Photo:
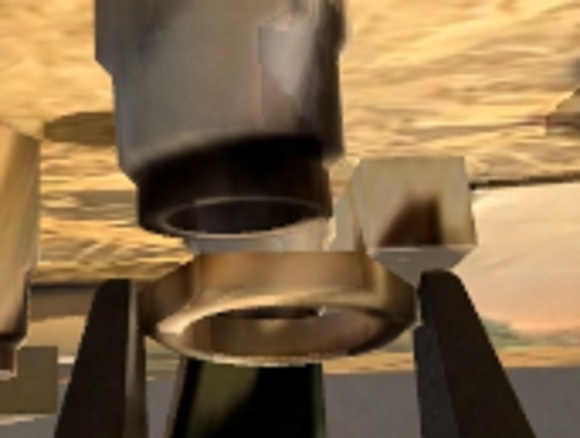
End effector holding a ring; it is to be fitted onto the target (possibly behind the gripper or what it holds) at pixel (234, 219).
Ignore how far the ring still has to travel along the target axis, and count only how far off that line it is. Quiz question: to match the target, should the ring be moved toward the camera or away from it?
Away from it

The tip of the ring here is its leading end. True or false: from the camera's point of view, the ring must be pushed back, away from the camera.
True

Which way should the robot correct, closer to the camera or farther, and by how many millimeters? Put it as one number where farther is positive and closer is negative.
+4.7 mm

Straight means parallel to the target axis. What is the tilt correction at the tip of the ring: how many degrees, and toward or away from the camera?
7° toward the camera

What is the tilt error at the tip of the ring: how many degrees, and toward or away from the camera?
7° away from the camera

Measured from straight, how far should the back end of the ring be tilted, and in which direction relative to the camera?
7°, away from the camera

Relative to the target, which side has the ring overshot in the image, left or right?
Right

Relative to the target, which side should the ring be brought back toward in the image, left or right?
Left
